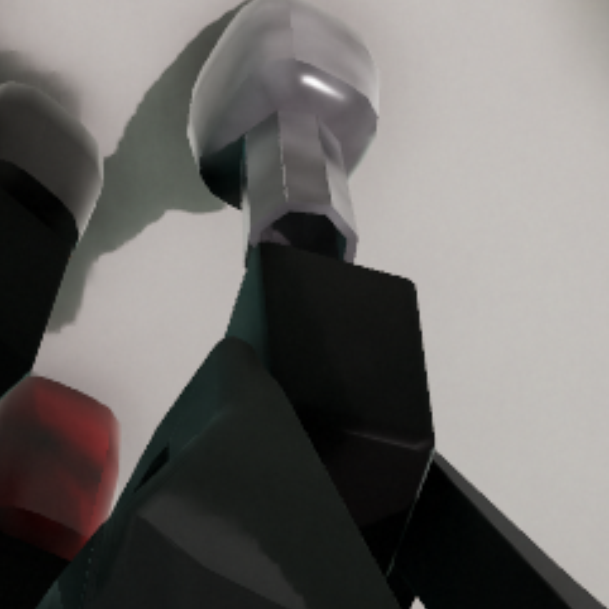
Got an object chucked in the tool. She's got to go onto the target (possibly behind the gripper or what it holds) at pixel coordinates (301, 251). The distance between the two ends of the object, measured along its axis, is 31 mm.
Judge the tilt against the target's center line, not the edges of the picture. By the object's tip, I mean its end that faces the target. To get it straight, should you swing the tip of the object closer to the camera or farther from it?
closer
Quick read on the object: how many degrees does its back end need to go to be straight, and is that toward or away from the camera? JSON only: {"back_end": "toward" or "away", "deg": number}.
{"back_end": "away", "deg": 5}
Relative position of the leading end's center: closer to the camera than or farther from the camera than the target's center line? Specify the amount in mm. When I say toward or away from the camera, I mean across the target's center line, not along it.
0.5 mm closer
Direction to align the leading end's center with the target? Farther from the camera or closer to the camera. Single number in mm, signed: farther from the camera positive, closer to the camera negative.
0.5
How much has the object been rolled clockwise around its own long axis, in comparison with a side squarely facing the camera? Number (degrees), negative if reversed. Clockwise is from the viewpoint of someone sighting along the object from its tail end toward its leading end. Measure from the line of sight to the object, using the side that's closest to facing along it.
23
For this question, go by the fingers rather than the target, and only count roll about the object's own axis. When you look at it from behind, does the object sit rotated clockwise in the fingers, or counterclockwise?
counterclockwise
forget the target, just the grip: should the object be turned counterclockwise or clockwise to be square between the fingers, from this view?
clockwise
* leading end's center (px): (312, 335)
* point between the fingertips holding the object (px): (291, 429)
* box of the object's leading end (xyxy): [206, 237, 420, 429]
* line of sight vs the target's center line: 30 deg
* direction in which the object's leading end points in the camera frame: [-0.07, -0.22, 0.97]
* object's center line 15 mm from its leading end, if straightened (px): (322, 416)
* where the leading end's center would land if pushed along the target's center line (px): (302, 248)
